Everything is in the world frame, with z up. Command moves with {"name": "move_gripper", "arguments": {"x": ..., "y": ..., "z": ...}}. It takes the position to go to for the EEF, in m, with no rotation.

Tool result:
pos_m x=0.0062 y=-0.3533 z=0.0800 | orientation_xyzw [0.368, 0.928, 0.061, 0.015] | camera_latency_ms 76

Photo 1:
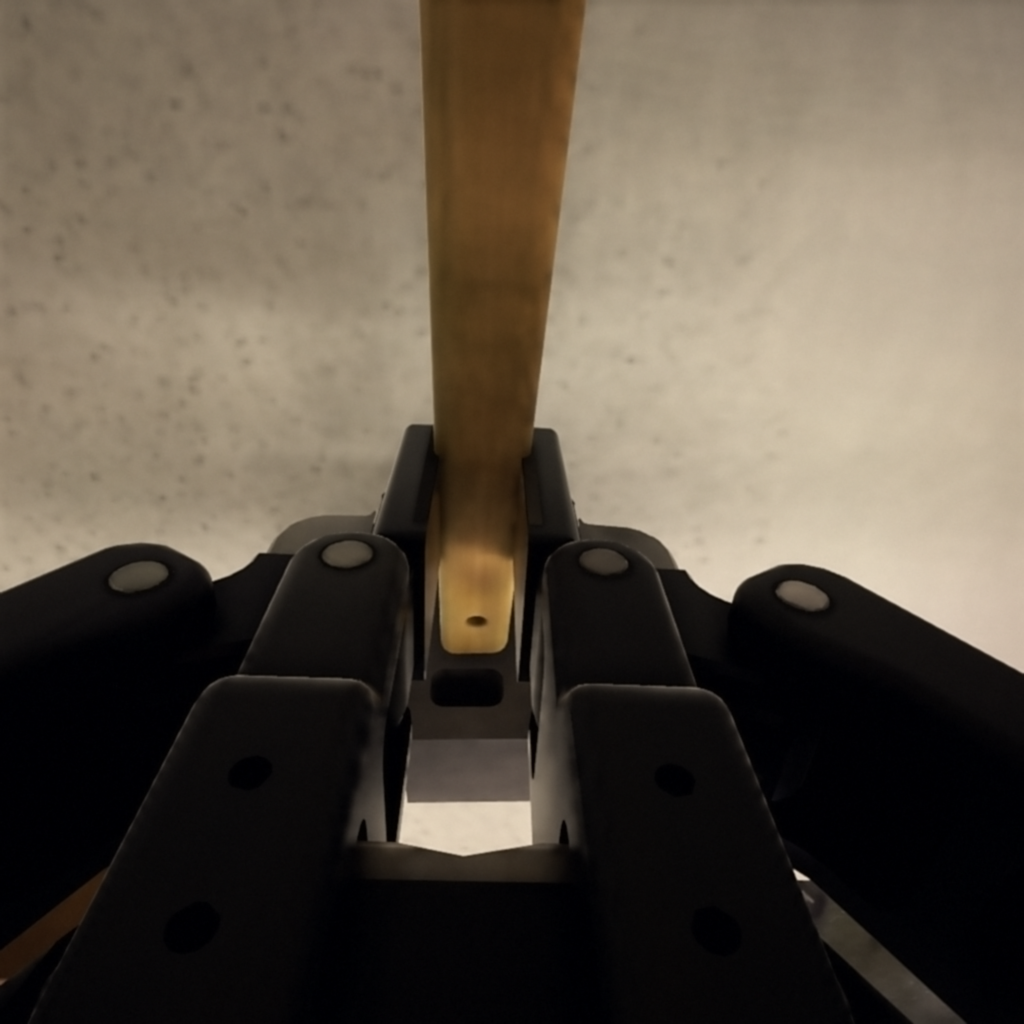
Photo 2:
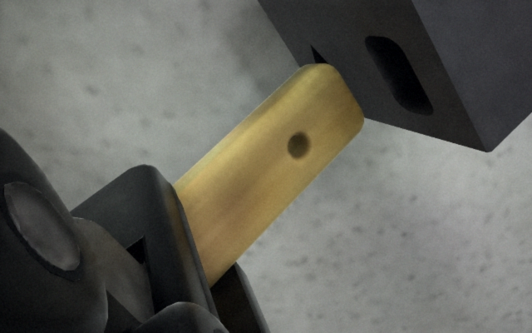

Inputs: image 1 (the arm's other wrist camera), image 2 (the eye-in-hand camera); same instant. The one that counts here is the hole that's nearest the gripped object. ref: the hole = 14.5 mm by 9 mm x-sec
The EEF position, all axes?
x=0.0062 y=-0.3533 z=0.0800
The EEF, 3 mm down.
{"name": "move_gripper", "arguments": {"x": 0.0062, "y": -0.3533, "z": 0.0770}}
